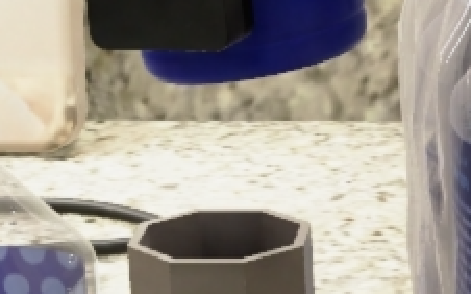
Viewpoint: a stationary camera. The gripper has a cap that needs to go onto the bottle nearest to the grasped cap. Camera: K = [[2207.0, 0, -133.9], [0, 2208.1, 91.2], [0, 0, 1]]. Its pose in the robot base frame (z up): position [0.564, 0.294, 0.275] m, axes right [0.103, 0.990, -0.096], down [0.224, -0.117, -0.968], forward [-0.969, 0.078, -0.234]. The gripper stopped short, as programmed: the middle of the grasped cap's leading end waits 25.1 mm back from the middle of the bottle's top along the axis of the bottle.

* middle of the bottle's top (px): [219, 234]
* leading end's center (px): [256, 56]
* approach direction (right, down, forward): [0.10, 0.97, 0.23]
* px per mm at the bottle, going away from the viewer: 2.2
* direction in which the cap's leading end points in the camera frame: [0.21, 0.96, 0.18]
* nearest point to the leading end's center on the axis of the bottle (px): [208, 62]
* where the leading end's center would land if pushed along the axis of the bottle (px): [266, 227]
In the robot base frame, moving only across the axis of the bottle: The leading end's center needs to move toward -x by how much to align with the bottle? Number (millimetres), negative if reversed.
0
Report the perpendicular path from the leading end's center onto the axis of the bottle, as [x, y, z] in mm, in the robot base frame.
[0.4, -7.0, 0.0]
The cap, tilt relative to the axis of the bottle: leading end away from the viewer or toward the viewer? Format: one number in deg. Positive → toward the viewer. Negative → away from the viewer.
1.9
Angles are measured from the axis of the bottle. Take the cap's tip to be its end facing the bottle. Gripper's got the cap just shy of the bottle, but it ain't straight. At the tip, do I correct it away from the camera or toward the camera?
Away
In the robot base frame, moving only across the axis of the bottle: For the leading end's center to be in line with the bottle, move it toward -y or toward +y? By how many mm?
-y, 7 mm
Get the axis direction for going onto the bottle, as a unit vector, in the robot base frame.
[0.00, 0.00, -1.00]
